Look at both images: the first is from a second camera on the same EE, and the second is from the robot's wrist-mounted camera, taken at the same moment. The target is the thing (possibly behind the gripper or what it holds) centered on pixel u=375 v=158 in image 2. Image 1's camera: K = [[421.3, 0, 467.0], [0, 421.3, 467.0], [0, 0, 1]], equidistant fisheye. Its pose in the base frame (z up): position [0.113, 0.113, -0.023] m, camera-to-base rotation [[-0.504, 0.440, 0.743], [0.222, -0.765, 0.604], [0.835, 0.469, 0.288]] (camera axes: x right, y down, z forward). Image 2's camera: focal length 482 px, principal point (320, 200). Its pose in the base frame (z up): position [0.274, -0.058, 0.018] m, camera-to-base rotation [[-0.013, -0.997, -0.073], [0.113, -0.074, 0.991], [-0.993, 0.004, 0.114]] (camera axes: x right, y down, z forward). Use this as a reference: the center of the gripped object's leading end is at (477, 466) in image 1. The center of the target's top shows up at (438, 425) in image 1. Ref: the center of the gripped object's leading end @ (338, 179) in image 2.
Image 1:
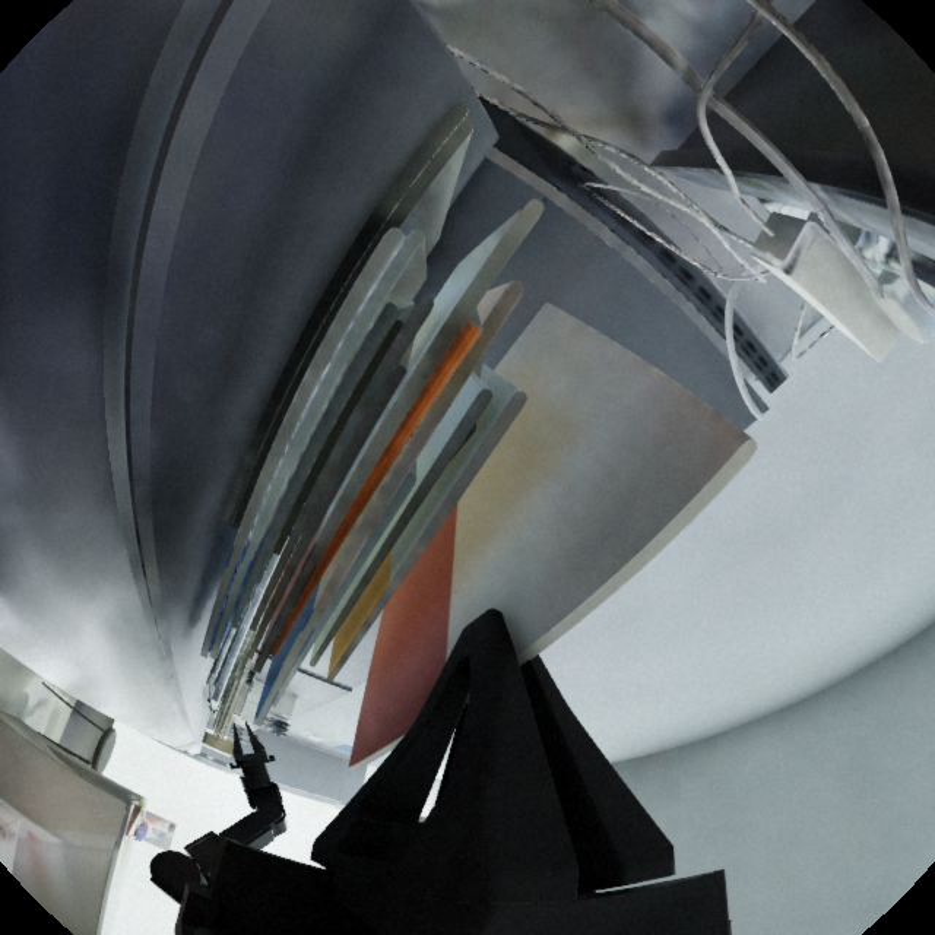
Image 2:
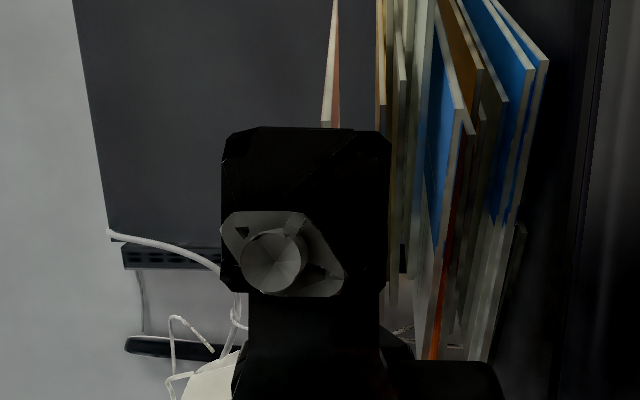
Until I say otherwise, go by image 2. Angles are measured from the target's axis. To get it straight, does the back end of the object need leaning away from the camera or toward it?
Away from the camera
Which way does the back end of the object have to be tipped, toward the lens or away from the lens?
Away from the lens
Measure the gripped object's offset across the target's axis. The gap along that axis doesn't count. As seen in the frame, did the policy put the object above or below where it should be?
Below
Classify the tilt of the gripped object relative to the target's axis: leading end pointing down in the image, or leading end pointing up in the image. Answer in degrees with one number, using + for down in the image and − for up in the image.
0
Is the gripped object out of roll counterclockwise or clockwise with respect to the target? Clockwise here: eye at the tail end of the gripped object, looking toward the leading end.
Counterclockwise
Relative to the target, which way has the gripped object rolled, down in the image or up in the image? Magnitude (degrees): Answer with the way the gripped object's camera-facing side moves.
10° up
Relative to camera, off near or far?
Near
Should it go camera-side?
No.
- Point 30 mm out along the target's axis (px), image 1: (484, 452)
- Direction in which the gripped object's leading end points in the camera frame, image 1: [-0.82, -0.52, -0.25]
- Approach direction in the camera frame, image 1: [-0.83, -0.47, -0.29]
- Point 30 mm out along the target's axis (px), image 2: (329, 159)
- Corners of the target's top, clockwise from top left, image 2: (374, 37), (375, 215), (375, 322), (375, 129)
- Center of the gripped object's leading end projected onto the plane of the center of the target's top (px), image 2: (375, 178)
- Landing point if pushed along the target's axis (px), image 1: (437, 444)
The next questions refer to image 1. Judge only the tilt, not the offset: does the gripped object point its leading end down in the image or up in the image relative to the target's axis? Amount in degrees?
3° up
